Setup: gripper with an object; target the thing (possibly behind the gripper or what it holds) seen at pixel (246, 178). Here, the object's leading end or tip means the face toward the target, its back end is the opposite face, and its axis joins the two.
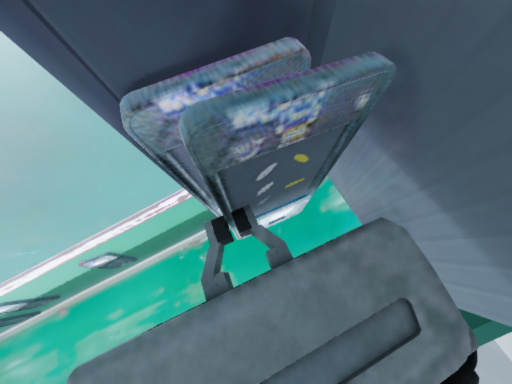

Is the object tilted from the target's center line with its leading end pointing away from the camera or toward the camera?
Away
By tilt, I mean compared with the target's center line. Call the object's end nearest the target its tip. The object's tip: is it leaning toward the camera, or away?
away
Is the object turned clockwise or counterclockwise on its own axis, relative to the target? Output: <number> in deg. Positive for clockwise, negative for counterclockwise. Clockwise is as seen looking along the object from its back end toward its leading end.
4.5
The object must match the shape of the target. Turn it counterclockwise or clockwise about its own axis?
Counterclockwise
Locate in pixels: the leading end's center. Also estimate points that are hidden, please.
x=271, y=187
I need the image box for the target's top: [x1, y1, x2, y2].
[106, 40, 317, 222]
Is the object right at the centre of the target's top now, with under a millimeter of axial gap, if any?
No
